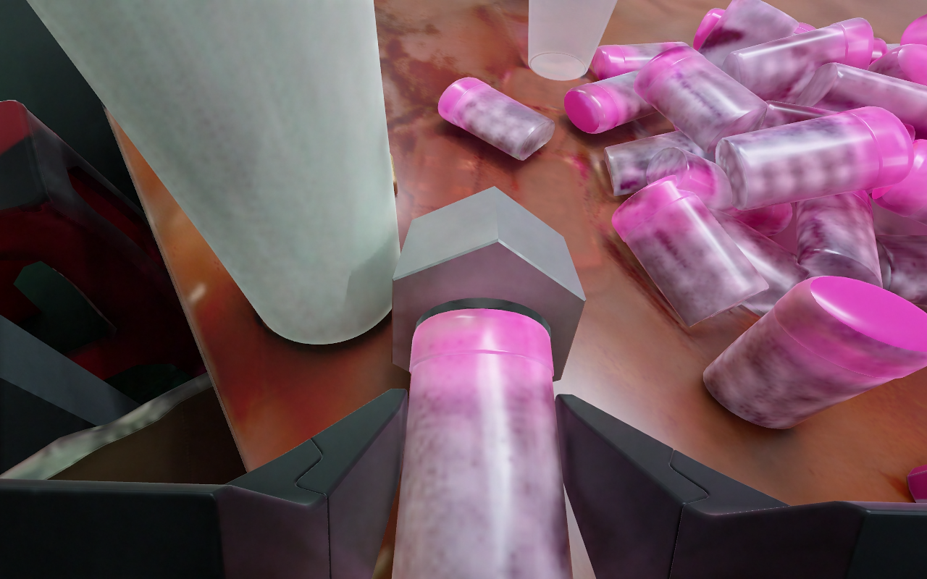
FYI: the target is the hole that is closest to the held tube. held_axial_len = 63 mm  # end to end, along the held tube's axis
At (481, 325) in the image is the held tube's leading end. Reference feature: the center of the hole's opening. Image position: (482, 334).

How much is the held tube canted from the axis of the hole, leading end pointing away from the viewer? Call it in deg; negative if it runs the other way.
-20

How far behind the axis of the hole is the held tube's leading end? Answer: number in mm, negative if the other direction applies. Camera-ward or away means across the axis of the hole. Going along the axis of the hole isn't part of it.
-7.1

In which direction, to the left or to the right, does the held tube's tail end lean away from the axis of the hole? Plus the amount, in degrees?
0°

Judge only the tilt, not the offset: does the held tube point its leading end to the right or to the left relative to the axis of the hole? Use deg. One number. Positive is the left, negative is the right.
0
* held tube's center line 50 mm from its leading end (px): (482, 528)
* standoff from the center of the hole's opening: 4.9 mm
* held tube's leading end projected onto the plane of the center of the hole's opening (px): (481, 314)
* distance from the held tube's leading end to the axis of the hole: 7.1 mm
